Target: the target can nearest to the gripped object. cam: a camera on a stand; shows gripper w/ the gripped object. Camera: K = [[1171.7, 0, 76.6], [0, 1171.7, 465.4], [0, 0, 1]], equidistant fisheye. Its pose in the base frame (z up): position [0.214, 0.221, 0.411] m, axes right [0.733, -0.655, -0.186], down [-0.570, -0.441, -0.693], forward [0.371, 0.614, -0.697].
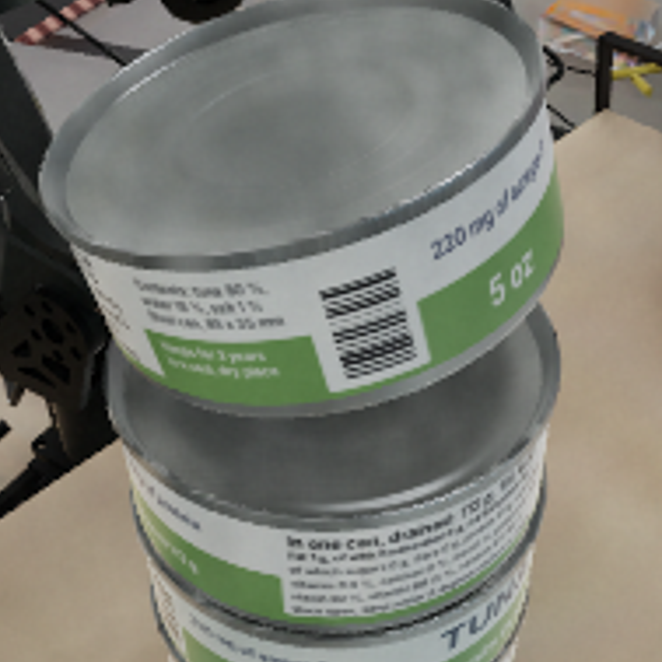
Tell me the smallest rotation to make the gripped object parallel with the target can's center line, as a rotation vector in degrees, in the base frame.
[9, 7, 0]

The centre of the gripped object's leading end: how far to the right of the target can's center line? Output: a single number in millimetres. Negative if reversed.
1.9

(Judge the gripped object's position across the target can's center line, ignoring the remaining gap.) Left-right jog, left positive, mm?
1.9 mm

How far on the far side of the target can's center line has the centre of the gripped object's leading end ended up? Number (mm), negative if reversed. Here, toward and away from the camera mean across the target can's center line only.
4.0

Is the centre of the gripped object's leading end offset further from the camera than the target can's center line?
Yes

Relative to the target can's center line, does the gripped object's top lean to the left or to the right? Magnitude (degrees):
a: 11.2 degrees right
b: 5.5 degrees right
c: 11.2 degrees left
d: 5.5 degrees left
c

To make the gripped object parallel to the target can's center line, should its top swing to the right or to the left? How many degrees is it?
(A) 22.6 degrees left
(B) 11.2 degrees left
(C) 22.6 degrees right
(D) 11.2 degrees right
D

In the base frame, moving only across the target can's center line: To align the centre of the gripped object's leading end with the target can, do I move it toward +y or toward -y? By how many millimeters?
1.2 mm -y

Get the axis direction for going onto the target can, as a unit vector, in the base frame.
[0.00, 0.00, -1.00]
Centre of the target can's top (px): (330, 346)
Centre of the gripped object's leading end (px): (336, 264)
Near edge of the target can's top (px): (337, 522)
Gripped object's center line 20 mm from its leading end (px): (307, 171)
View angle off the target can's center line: 49.7 degrees
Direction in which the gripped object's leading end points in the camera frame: [0.37, 0.68, 0.63]
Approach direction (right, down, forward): [0.19, 0.69, 0.70]
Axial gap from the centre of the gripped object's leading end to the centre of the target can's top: 15.8 mm
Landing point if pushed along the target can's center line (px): (340, 332)
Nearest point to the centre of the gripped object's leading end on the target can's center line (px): (326, 278)
